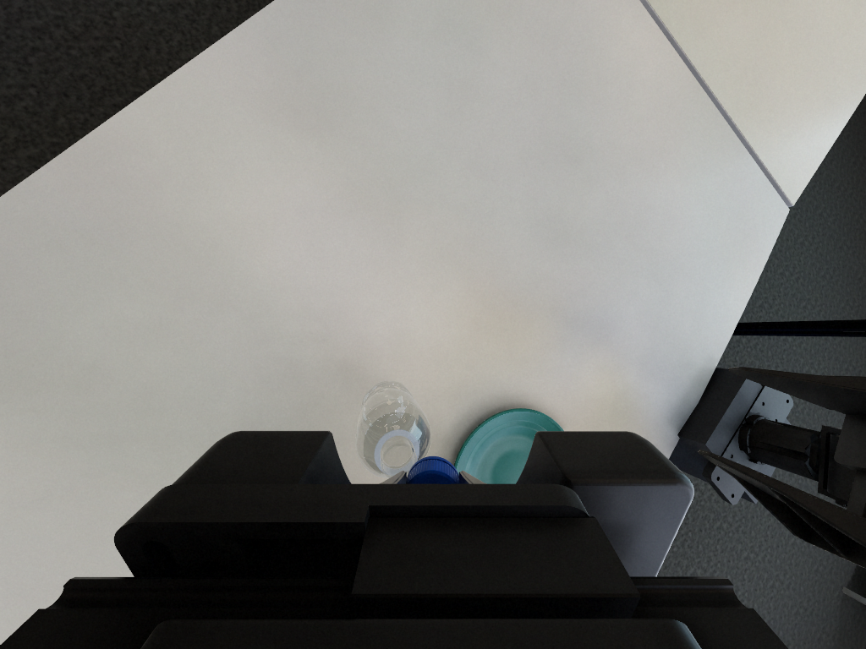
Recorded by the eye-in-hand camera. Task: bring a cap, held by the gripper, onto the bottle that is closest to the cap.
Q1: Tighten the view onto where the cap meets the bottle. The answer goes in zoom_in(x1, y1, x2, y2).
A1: zoom_in(340, 390, 480, 530)
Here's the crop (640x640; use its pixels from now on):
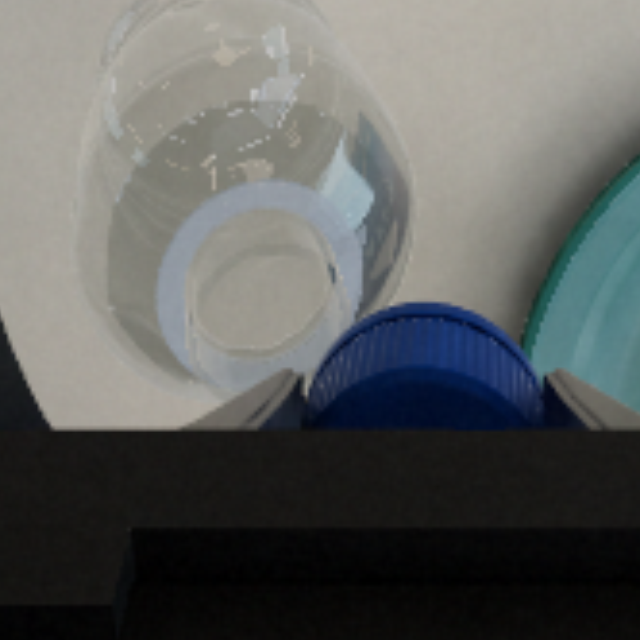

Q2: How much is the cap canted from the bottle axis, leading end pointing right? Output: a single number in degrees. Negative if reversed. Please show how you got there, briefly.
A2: Leading end at (425, 424)
10 mm back along its center line: (423, 477)
If it were straight, that would be at (446, 475)
The difference has a component of 22.5 px left
At about 8.96 px/mm, that's 22.5 / 8.96 = 2.5 mm
Its back end leans asin(2.5 / 10) = 14° that way, so its leading end points right
=> 14

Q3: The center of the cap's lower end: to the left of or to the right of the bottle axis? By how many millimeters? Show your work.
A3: Leading end at (425, 424), bottle at (269, 326)
Gap along the axis ≈ 30.4 mm
Pushed straight on, it lands at (378, 305)
Its miss has a component of 110.7 px right
Scale that way ≈ 7.04 px/mm
Offset = 110.7 / 7.04 = 15.7 mm
=> right, 15.7 mm
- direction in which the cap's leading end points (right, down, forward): [0.03, 0.01, 1.00]
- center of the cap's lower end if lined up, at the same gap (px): (295, 452)
